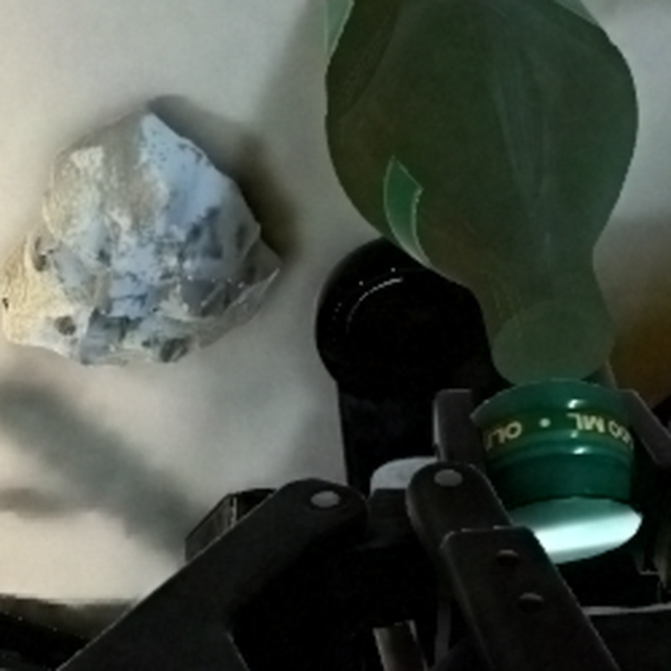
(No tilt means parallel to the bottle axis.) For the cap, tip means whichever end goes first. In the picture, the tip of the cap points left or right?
right
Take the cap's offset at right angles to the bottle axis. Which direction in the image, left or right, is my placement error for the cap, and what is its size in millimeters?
Left, 5 mm
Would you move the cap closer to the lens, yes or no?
Yes
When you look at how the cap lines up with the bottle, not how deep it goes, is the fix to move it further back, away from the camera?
No
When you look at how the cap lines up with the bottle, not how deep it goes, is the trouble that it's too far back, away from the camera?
Yes
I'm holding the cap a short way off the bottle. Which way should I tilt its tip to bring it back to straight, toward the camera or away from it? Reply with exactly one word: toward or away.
away
